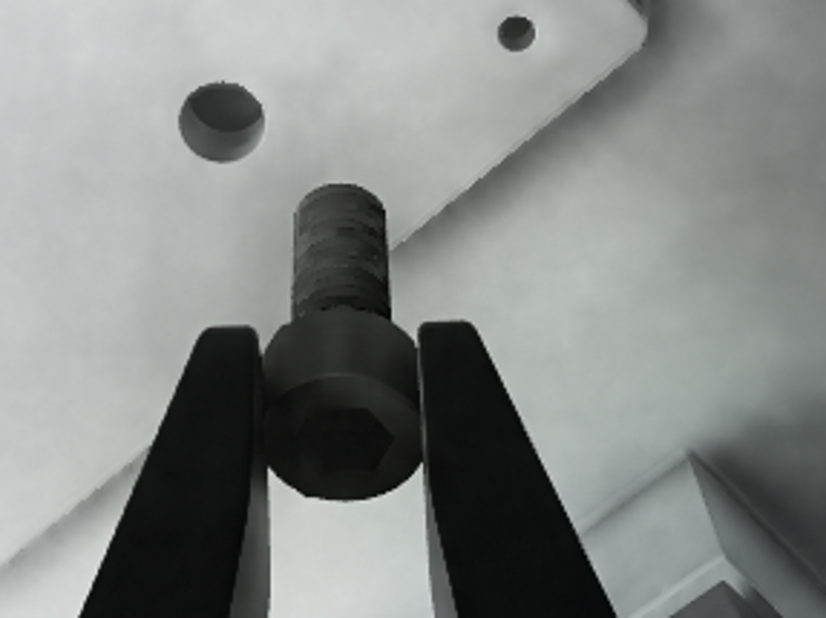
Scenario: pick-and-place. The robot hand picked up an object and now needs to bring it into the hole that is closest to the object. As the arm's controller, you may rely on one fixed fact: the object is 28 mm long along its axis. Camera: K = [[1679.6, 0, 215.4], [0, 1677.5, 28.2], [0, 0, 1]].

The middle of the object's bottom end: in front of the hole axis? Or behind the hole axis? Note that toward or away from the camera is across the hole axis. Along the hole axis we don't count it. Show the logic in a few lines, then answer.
Leading end at (339, 216), hole at (222, 122)
Gap along the axis ≈ 27.4 mm
Pushed straight in, it lands at (340, 111)
Its miss has a component of 24.2 px toward the viewer
Scale that way ≈ 8.96 px/mm
Offset = 24.2 / 8.96 = 2.7 mm
=> in front
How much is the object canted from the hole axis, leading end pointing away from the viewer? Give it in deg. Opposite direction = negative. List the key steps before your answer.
If it were straight, the object would be seen about 23° from end-on
It's seen about 36° from end-on
Its rear end leans 36 - 23 = 13° away from the viewer, so its leading end points toward the viewer
=> -13
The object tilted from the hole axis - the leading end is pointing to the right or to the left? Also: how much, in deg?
left, 2°
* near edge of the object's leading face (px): (345, 178)
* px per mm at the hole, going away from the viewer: 8.9
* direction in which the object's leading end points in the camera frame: [0.06, -0.49, 0.87]
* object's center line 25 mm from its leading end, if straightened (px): (338, 351)
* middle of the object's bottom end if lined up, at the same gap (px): (200, 229)
